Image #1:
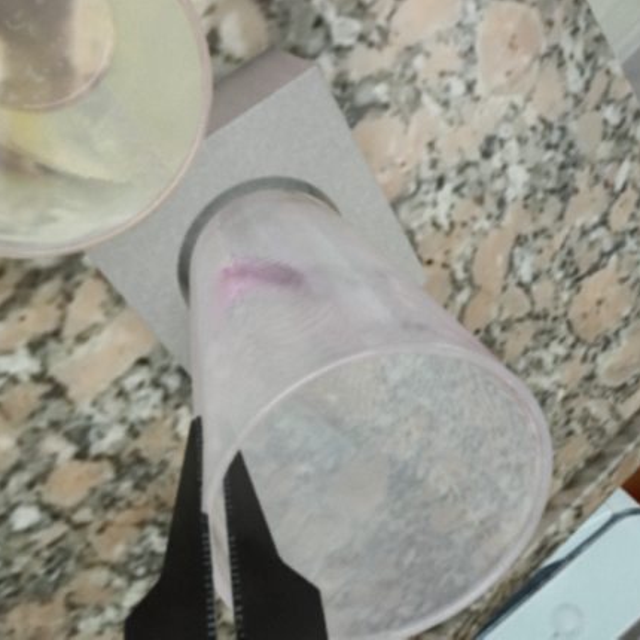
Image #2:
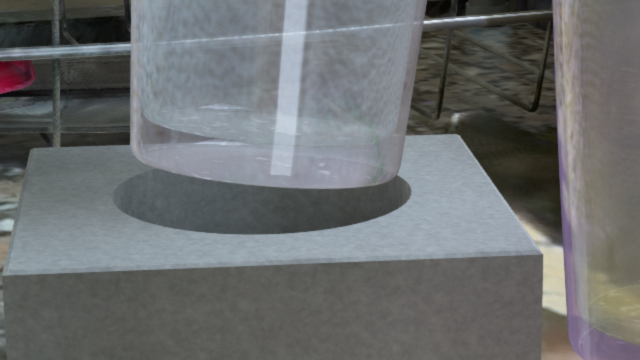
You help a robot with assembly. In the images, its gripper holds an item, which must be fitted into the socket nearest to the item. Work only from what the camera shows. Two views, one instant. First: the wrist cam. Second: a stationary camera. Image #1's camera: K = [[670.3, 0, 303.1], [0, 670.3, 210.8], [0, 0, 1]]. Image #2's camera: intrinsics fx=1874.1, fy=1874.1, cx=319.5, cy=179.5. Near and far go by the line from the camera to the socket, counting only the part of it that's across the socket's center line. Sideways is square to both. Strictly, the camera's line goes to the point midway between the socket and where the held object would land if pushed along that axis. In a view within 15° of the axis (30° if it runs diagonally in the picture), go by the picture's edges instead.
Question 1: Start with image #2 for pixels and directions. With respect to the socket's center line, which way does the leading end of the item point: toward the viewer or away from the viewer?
Toward
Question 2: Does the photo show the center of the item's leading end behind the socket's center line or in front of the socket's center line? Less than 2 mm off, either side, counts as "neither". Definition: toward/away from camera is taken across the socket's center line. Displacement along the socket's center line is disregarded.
neither
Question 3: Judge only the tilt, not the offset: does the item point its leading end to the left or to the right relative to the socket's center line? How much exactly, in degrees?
Left, 6°
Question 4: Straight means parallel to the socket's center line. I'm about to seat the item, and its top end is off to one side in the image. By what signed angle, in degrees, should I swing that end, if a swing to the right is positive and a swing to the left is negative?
-6°
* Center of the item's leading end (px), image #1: (272, 265)
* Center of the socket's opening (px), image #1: (266, 261)
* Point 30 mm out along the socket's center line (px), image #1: (297, 301)
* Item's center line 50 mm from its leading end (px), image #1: (306, 338)
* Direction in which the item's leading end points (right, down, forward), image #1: [-0.23, -0.31, 0.92]
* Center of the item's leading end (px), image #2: (264, 167)
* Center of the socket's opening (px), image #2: (262, 191)
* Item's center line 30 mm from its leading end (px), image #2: (276, 20)
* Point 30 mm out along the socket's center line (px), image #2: (259, 47)
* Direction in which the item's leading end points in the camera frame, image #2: [-0.09, 0.98, 0.15]
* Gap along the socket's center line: 5.3 mm
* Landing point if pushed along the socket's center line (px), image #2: (265, 192)
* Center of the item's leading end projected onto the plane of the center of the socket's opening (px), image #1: (267, 259)
